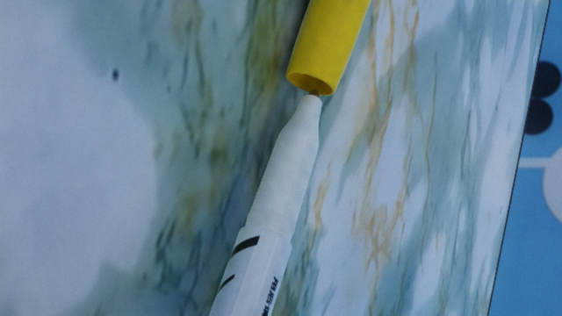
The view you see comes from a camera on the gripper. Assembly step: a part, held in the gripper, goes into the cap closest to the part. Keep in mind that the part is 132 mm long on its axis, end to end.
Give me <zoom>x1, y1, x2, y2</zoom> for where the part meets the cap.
<zoom>210, 40, 420, 250</zoom>
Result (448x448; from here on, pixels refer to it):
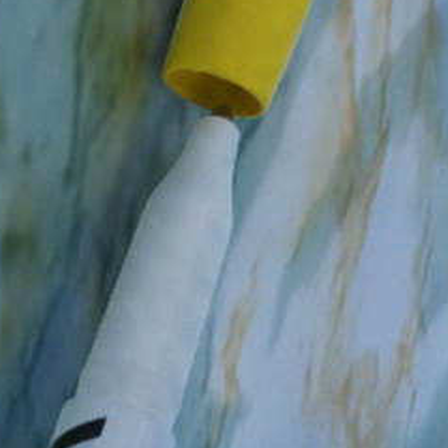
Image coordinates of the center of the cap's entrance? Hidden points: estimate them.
(213, 93)
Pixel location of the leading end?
(226, 105)
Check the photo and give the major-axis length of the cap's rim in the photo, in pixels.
98
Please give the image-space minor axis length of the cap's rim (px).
33
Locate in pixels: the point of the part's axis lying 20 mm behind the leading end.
(164, 291)
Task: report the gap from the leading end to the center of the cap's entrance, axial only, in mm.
0.6
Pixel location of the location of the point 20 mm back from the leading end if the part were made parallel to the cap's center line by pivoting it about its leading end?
(154, 301)
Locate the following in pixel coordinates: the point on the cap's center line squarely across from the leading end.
(211, 99)
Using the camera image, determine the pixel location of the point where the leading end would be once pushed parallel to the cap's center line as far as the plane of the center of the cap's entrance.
(228, 100)
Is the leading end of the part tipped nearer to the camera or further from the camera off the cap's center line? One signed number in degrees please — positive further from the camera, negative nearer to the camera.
+11
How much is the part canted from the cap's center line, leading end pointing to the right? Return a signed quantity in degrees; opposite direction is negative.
-1
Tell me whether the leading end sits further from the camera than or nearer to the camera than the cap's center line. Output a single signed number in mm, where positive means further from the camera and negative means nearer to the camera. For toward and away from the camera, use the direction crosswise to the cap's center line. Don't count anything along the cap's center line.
+0.3
